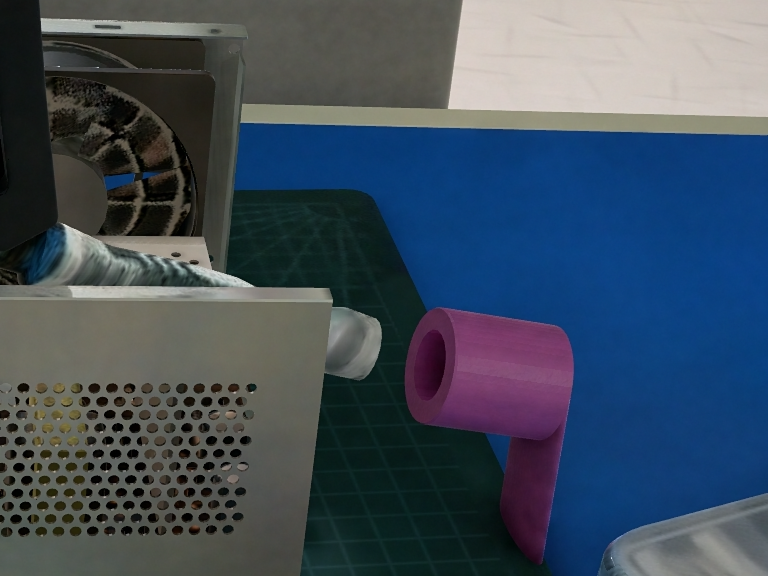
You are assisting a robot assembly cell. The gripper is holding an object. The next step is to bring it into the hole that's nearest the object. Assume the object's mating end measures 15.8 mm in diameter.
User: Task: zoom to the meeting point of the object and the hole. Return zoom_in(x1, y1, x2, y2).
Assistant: zoom_in(320, 280, 460, 420)
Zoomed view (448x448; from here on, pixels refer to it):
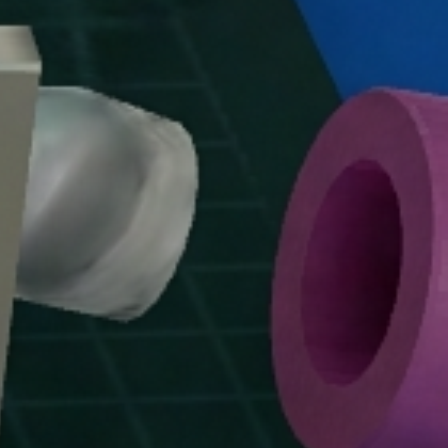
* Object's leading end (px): (153,223)
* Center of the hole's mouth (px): (351,273)
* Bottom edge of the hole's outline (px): (333,389)
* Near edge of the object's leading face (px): (197,230)
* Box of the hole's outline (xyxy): [301, 159, 402, 386]
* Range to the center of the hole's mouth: 63.6 cm
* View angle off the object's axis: 65.1 degrees
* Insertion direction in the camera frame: [0.91, 0.14, 0.40]
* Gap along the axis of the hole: 0.015 m
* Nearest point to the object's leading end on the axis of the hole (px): (167,246)
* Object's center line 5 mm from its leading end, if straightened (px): (90,214)
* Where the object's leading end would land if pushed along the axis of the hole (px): (336,251)
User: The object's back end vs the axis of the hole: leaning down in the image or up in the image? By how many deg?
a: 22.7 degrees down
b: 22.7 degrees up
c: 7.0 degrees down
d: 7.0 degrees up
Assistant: d
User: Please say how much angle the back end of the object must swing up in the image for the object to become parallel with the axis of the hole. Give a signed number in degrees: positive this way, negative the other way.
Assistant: -7.0
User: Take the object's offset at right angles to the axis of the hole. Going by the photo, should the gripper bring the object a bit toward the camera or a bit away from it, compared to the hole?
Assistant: A bit toward the camera, 3 mm.
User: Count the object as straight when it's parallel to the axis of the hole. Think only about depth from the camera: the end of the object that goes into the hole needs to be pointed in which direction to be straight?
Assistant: Toward the camera
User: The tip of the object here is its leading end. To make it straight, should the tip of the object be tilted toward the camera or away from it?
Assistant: The tip should be tilted 1.7° toward the camera.
